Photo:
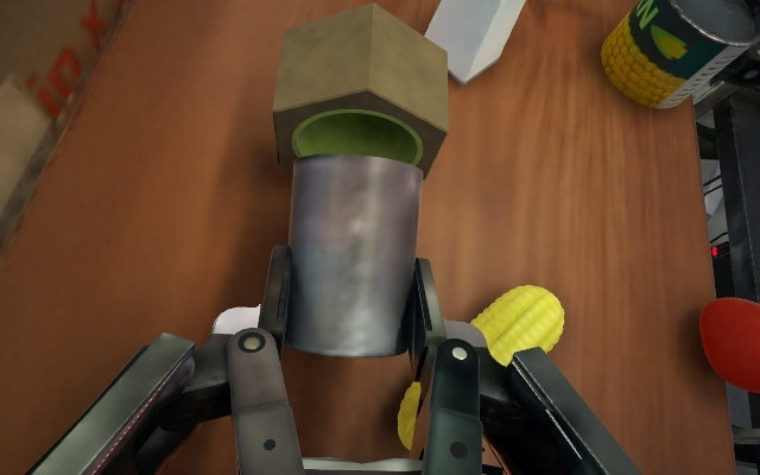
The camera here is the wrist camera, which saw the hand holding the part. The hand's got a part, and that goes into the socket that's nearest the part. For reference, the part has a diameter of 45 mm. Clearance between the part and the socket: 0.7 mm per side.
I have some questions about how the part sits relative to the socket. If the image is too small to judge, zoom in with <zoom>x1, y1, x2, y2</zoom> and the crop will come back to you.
<zoom>140, 20, 560, 440</zoom>
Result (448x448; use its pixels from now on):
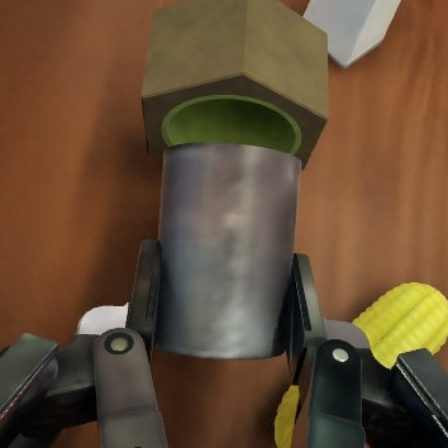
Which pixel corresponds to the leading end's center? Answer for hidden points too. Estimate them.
[233, 158]
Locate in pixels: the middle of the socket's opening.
[231, 138]
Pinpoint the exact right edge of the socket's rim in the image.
[295, 143]
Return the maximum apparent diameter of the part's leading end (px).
138 px
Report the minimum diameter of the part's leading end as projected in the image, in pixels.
28 px
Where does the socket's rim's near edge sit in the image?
[234, 99]
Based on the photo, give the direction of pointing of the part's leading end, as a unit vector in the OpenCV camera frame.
[0.08, -1.00, 0.06]
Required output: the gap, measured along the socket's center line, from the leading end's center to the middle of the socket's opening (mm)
15.4 mm
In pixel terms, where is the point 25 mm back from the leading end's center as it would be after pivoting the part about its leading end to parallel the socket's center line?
[228, 229]
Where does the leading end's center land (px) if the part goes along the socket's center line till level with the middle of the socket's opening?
[235, 119]
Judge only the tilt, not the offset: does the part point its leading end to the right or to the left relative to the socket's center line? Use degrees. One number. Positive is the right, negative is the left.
0.9
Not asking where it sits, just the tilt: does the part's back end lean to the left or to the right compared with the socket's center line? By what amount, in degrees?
Left, 0.9 degrees
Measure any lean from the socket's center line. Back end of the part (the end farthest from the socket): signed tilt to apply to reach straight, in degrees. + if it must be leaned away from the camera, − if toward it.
-18.5°
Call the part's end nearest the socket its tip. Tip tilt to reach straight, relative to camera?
18.5° away from the camera.
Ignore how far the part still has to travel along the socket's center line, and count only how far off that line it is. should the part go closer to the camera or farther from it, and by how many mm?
farther from the camera, 12.1 mm
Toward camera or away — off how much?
12.1 mm toward the camera.
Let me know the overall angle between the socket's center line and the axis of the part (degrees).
18.5 degrees
